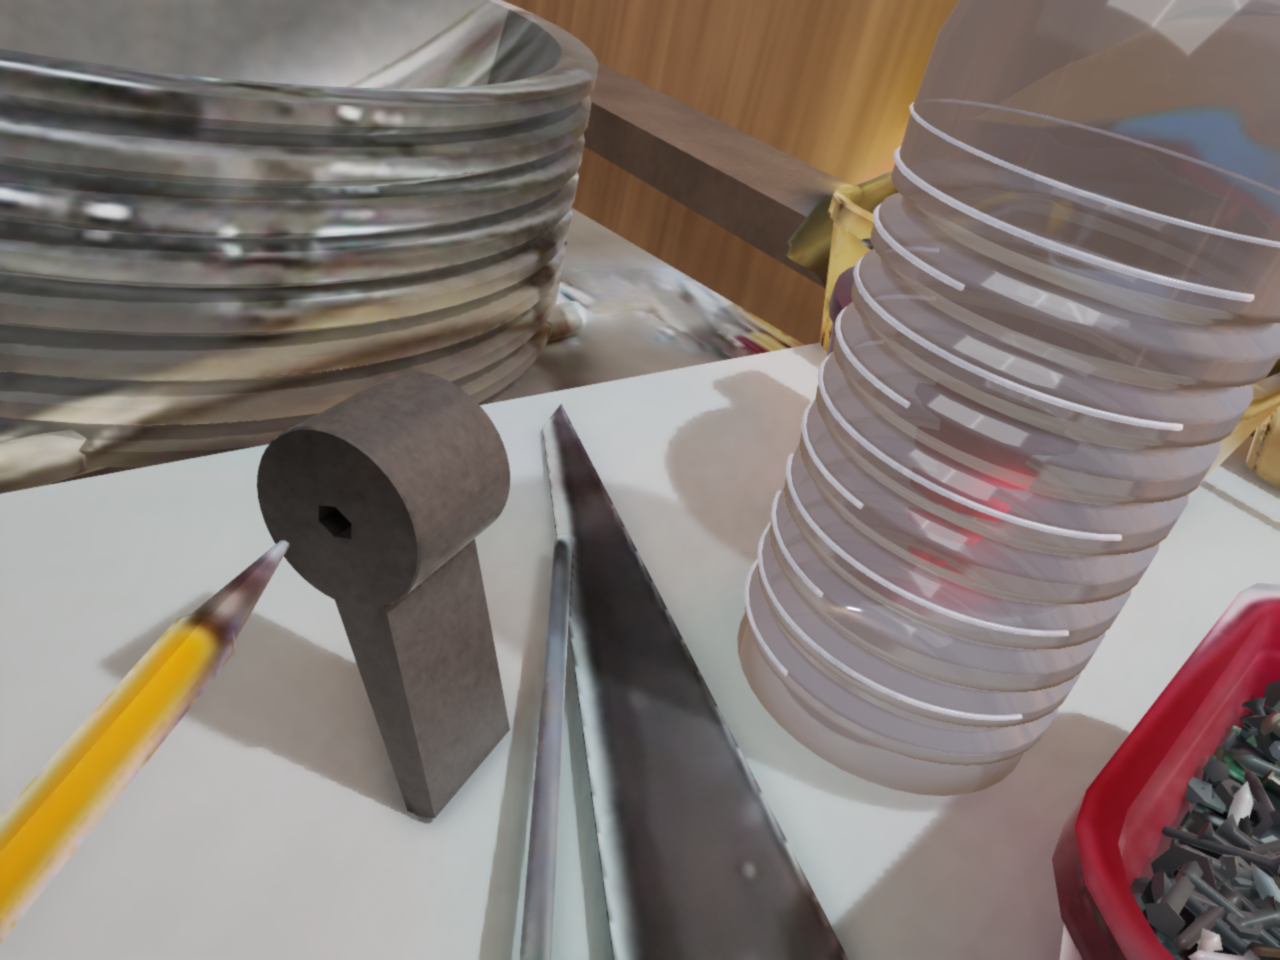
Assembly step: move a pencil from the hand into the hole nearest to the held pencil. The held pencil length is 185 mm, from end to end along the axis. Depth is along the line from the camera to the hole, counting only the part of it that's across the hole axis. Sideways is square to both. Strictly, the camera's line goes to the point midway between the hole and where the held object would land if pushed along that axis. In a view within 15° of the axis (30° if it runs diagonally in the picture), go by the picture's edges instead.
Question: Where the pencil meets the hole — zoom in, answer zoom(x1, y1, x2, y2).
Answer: zoom(70, 350, 400, 680)
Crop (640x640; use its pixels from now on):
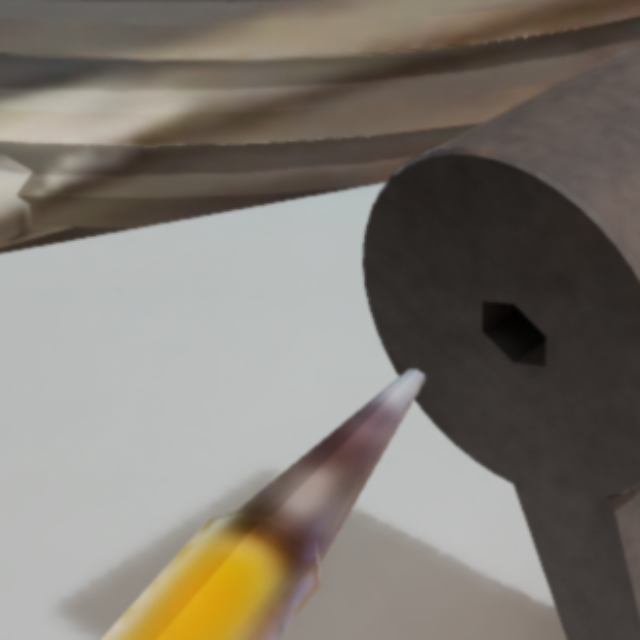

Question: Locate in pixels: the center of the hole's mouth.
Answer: (513, 333)

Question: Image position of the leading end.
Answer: (417, 374)

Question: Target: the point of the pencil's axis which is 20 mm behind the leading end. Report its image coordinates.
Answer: (293, 520)

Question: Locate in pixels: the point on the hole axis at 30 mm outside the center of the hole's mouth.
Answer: (282, 487)

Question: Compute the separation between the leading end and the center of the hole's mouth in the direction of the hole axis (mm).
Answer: 10.7

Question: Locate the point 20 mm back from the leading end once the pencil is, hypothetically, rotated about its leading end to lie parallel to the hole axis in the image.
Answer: (253, 481)

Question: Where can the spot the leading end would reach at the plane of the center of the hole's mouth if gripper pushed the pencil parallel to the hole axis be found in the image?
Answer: (492, 325)

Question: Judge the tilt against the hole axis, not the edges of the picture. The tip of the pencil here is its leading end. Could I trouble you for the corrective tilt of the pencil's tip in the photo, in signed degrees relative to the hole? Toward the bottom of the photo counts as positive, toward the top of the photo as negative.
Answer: +14°

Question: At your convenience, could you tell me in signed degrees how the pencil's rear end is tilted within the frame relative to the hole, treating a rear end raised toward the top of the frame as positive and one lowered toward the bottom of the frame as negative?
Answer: -14°

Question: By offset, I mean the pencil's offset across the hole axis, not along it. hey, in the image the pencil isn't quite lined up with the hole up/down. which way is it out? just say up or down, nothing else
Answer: up

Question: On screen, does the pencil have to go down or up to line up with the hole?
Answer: Down

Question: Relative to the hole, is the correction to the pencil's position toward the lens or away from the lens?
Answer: Toward the lens
